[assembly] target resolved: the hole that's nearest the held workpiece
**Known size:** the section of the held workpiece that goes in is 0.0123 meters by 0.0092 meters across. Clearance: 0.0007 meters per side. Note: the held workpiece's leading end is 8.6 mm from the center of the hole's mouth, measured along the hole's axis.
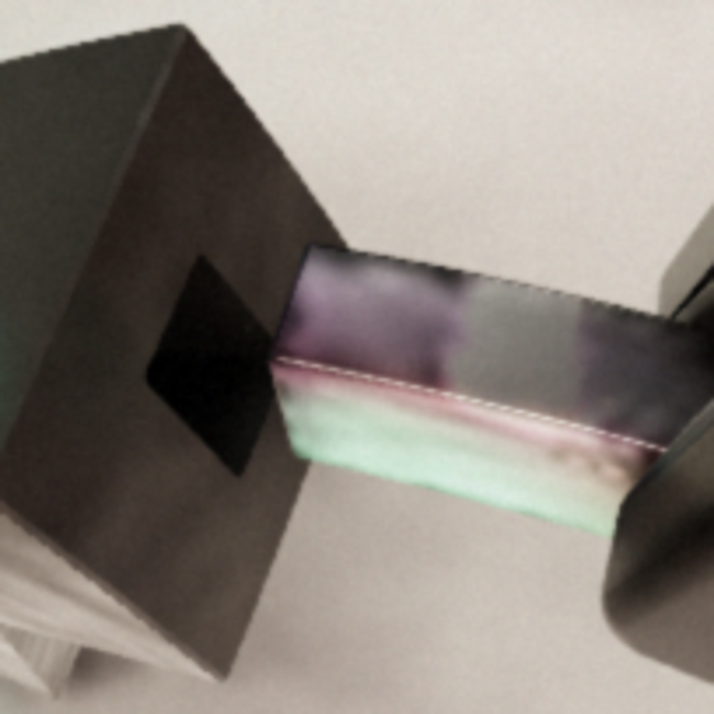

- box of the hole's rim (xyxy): [142, 246, 288, 483]
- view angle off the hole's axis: 54°
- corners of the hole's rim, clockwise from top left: [197, 246], [288, 358], [241, 483], [142, 380]
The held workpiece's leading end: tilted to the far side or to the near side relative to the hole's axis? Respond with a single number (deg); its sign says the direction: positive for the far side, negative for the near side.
-17
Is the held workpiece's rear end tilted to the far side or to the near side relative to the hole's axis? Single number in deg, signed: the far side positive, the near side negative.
17
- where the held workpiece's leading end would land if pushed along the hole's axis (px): [189, 346]
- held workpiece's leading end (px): [298, 351]
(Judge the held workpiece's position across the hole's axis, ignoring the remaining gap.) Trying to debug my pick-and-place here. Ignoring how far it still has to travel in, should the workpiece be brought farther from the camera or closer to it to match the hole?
Farther
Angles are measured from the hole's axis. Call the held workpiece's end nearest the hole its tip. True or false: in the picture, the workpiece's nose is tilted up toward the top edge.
True
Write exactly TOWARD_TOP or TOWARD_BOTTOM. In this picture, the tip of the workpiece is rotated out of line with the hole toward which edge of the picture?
TOWARD_TOP
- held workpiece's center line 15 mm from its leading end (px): [534, 405]
